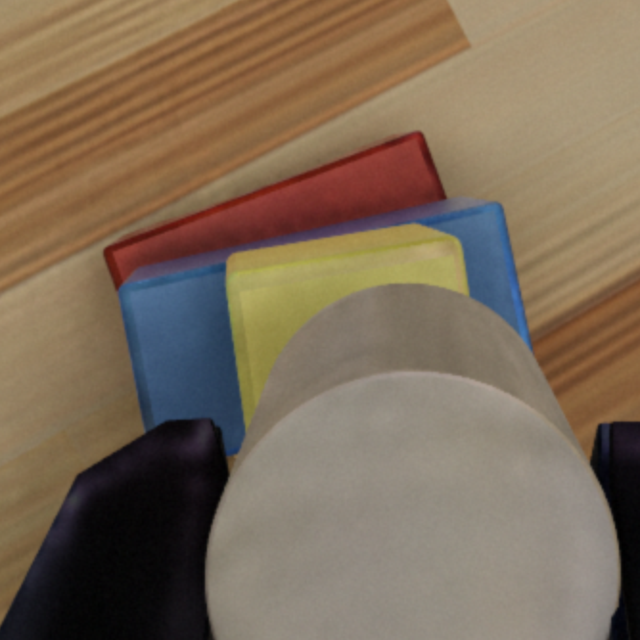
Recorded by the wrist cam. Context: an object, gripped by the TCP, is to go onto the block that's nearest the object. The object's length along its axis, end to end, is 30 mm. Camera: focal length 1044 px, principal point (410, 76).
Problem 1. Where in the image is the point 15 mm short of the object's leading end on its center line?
(409, 491)
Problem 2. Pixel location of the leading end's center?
(405, 428)
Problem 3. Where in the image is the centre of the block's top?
(362, 371)
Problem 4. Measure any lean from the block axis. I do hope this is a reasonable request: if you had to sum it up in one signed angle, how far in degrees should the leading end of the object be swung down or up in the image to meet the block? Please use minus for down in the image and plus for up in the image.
-5°
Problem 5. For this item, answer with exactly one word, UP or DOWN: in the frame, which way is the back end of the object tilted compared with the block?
DOWN
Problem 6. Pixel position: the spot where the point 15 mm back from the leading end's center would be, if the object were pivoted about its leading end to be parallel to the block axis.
(435, 474)
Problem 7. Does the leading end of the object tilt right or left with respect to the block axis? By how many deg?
8° right
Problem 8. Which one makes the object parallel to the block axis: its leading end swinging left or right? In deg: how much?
8° left
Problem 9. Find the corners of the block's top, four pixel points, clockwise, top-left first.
(223, 276), (463, 236), (497, 463), (256, 513)
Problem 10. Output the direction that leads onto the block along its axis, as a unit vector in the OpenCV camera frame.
[-0.17, 0.08, 0.98]
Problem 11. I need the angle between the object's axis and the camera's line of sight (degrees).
19
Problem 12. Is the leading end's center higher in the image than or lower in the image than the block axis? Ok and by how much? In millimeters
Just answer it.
0.4 mm higher
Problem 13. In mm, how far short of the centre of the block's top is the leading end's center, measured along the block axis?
Hard to tell from nearly end-on: probably 27 to 41 mm. A look from the side would help.
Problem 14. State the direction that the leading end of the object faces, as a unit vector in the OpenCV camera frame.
[-0.02, -0.01, 1.00]
